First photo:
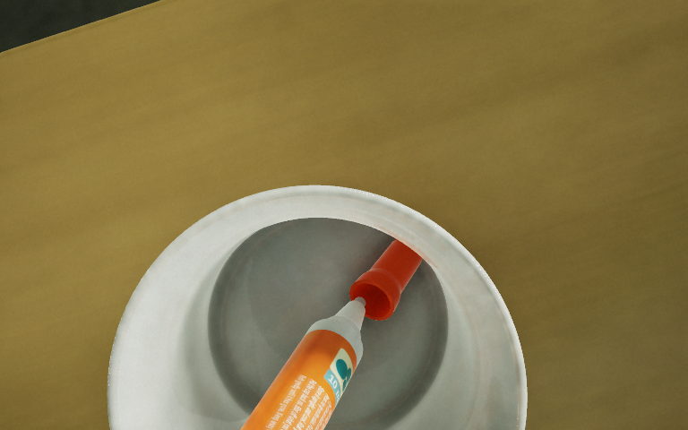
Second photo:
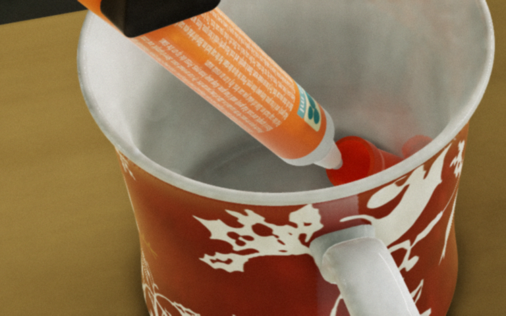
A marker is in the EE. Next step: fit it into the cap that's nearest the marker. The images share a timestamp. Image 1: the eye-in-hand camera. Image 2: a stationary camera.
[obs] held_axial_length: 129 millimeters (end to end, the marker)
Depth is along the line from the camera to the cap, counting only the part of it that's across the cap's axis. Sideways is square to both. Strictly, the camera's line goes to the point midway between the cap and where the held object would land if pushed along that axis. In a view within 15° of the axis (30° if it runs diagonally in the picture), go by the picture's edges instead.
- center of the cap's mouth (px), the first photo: (371, 300)
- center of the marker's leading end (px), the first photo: (360, 300)
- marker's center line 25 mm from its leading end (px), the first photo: (334, 345)
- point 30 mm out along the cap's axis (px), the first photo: (324, 364)
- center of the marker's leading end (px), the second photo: (337, 163)
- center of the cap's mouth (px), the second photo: (349, 163)
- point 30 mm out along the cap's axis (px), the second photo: (290, 146)
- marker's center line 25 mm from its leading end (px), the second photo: (303, 134)
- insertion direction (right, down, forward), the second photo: [0.57, 0.14, 0.81]
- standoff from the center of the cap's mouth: 1.3 mm
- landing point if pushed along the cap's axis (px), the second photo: (339, 164)
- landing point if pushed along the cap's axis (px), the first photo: (362, 298)
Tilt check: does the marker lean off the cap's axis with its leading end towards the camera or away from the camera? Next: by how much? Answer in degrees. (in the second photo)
6 degrees away
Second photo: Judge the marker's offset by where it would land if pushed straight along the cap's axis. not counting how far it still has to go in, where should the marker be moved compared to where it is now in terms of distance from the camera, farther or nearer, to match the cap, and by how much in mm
nearer, 2.9 mm
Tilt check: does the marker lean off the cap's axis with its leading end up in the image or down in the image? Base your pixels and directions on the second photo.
down
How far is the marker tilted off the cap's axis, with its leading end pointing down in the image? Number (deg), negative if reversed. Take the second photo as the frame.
+11
